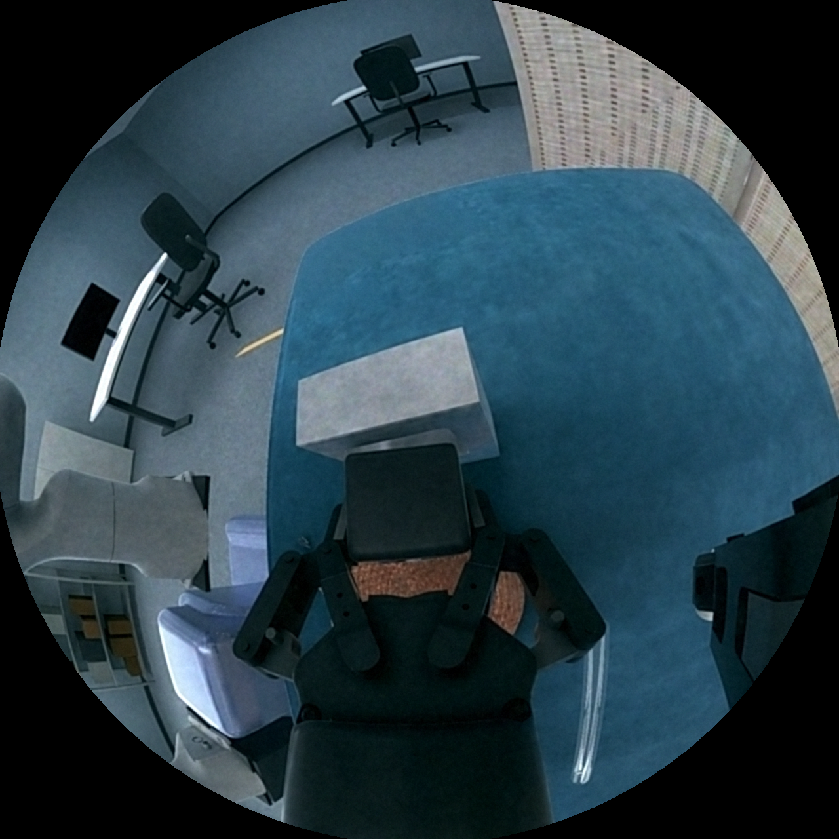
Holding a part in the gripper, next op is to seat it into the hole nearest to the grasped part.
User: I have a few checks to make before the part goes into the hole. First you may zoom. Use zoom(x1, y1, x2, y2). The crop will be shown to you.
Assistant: zoom(230, 340, 510, 620)
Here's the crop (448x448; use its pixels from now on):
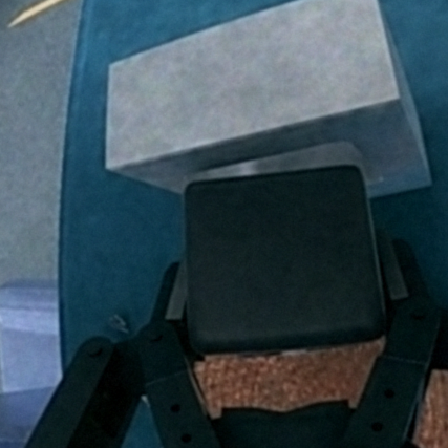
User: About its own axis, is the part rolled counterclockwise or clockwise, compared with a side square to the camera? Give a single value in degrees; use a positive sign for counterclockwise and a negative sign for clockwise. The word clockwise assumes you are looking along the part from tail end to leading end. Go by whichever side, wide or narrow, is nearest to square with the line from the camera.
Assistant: +5
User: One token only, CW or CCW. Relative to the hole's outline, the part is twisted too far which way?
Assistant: CW
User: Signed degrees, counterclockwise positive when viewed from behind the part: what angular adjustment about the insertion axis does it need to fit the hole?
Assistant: +16
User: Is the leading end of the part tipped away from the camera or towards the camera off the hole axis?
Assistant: away
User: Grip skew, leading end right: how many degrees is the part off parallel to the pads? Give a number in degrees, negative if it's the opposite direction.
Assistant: -1
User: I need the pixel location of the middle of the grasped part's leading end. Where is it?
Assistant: (280, 198)
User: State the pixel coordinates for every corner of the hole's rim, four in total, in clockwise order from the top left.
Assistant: (175, 176), (348, 139), (385, 181), (259, 205)
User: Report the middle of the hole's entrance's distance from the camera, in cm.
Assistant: 17.6 cm
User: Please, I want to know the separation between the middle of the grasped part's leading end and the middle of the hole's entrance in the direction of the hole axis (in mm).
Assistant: 6.5 mm
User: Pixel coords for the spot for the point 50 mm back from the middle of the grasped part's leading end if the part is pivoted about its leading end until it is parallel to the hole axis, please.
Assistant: (297, 334)
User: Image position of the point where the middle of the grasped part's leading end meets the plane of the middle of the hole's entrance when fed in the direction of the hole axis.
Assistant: (278, 181)
